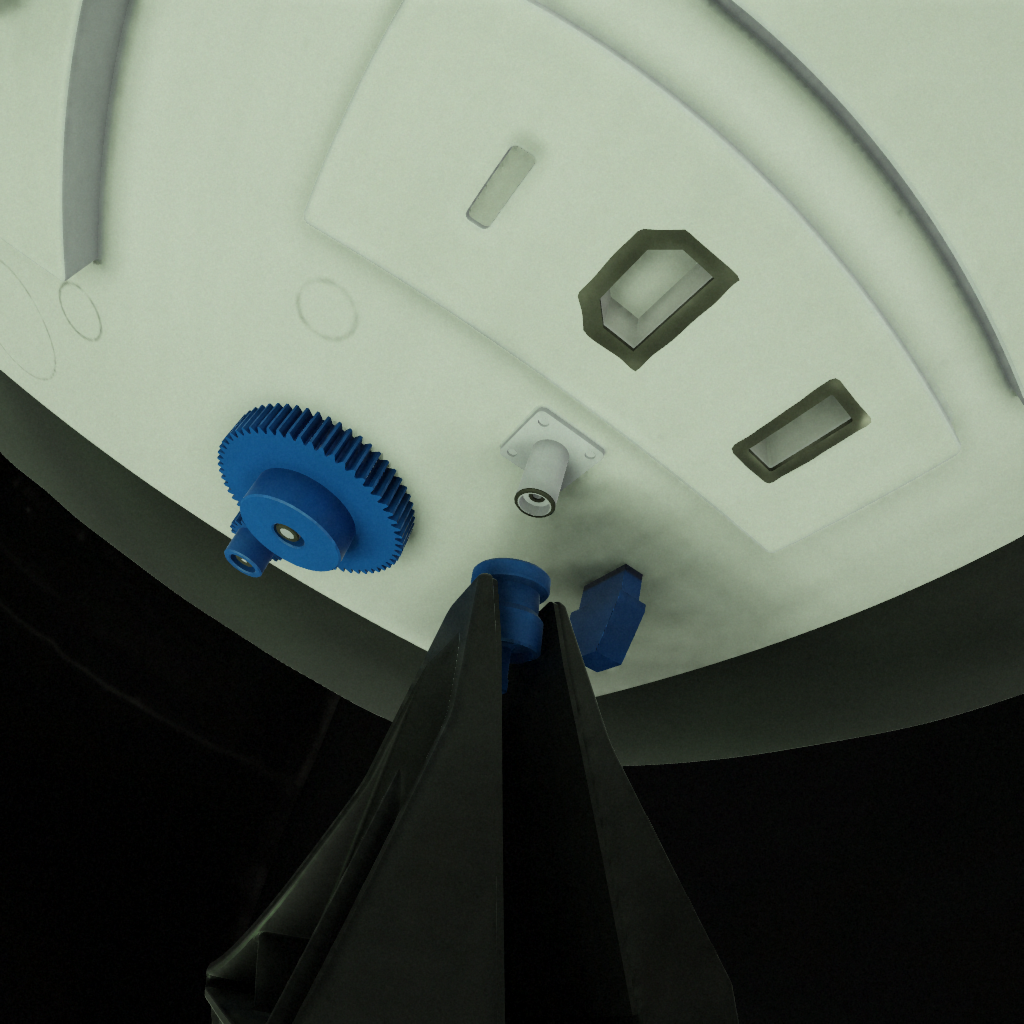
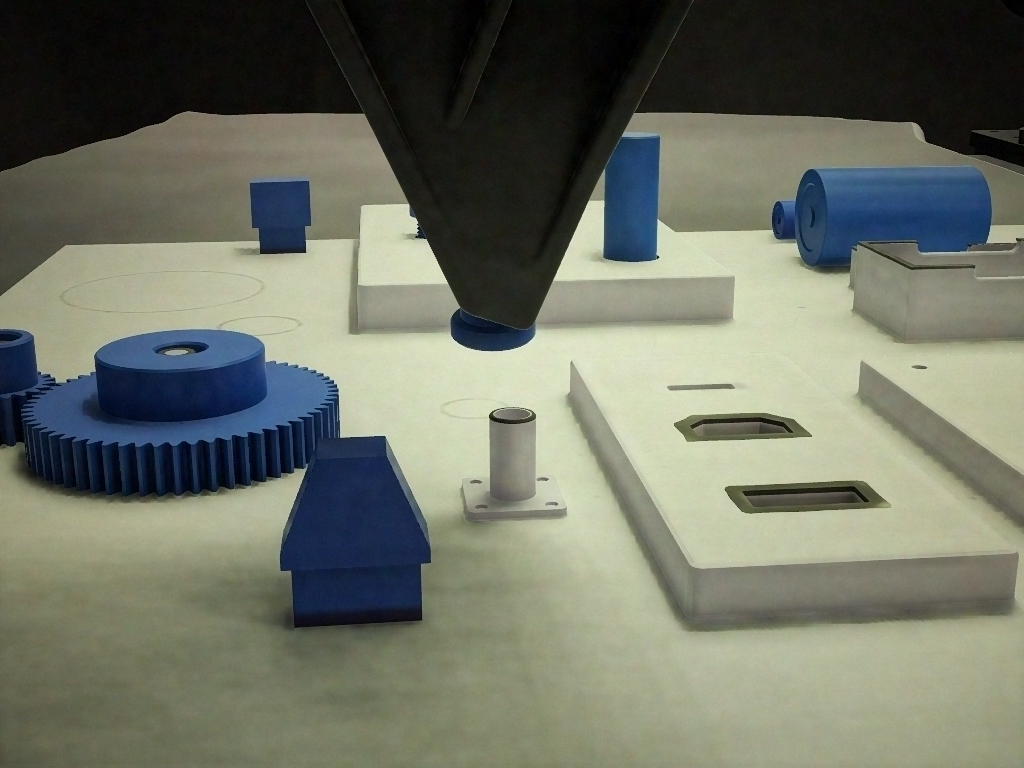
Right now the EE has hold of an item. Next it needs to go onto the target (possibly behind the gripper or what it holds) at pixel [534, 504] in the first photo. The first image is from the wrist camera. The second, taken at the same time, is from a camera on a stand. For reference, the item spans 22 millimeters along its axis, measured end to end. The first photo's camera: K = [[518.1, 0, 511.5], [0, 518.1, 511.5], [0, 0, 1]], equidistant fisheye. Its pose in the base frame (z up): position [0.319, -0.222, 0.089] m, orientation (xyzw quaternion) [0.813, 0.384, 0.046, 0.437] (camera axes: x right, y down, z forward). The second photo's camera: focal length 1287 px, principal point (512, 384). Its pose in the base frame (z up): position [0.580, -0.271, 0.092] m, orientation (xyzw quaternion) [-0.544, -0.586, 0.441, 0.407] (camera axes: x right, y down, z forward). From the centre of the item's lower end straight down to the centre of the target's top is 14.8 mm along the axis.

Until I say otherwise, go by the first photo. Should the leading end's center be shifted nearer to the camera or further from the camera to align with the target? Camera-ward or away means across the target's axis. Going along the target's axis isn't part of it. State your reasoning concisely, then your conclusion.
The first photo: leading end at (512, 575), target at (534, 504)
The second photo: leading end at (493, 334), target at (512, 413)
Let g be the gap along the axis, d the offset away from the first photo's camera, and s the offset to the right in the first photo
s ≈ 0.0 mm
In the first photo it looks 13.8 mm out along the axis: 0.77 g + 0.64 d = 13.8
In the second photo it looks 13.6 mm out along the axis: 0.95 g - 0.15 d - 0.26 s = 13.6
Solving: g = 14.9 mm, d = 3.6 mm
Final answer: nearer

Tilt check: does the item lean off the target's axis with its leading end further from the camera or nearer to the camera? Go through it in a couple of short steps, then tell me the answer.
Leading end at (512, 575)
10 mm back along its center line: (504, 625)
If it were straight, that would be at (497, 621)
The difference has a component of 2.0 px further from the camera
At about 2.44 px/mm, that's 2.0 / 2.44 = 0.8 mm
Its back end leans asin(0.8 / 10) = 5° that way, so its leading end points nearer to the camera
Final answer: nearer

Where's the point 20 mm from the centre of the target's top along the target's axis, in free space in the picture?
(507, 588)

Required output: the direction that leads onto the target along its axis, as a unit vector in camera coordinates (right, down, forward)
[0.26, -0.74, 0.61]

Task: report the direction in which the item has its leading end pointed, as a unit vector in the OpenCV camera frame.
[0.13, -0.83, 0.55]

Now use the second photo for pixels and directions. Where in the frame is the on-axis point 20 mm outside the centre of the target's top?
(512, 303)

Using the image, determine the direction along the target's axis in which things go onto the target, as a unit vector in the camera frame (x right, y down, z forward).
[0.00, 0.96, 0.28]

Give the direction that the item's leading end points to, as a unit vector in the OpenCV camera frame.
[0.00, 0.90, 0.44]

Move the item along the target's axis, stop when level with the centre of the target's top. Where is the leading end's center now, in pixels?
(493, 416)

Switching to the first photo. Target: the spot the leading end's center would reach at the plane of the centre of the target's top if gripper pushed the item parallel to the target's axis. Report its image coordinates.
(530, 516)

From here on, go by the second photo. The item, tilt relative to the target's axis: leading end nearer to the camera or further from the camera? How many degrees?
further, 10°

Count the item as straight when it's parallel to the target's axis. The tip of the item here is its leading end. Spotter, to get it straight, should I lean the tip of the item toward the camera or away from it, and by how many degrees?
Toward the camera, 10°
